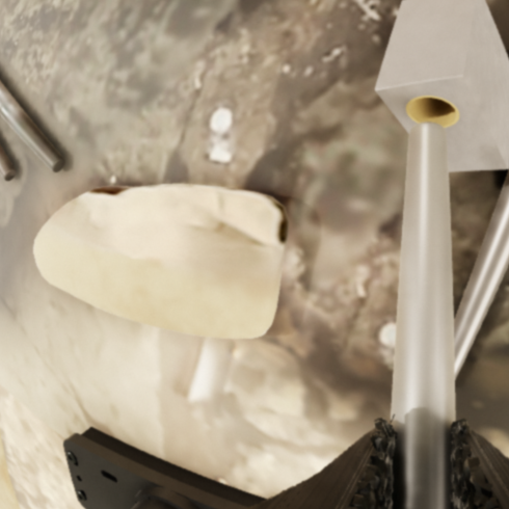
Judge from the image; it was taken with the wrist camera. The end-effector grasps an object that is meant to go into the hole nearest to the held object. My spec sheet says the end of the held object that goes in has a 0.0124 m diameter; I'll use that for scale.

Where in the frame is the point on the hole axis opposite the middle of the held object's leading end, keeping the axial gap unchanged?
(427, 138)
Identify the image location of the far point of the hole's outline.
(429, 125)
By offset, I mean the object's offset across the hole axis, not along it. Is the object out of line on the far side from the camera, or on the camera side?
On the camera side, 3.5 mm.
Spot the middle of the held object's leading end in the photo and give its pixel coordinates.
(428, 131)
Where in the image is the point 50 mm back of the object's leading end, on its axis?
(425, 306)
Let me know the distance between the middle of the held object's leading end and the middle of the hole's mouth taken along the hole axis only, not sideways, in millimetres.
9.5 mm
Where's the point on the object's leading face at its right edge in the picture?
(446, 133)
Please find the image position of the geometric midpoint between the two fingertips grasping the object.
(422, 449)
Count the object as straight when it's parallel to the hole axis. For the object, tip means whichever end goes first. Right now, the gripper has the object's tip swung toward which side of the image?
Left
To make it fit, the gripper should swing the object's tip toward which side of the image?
Right
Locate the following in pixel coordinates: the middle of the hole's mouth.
(432, 112)
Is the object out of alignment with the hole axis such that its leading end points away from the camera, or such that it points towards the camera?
Away
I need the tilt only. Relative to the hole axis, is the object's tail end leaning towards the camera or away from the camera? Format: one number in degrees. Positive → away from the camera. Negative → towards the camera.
-4
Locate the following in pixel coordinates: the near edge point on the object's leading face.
(430, 120)
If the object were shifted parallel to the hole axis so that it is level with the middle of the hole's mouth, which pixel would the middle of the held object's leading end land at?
(433, 105)
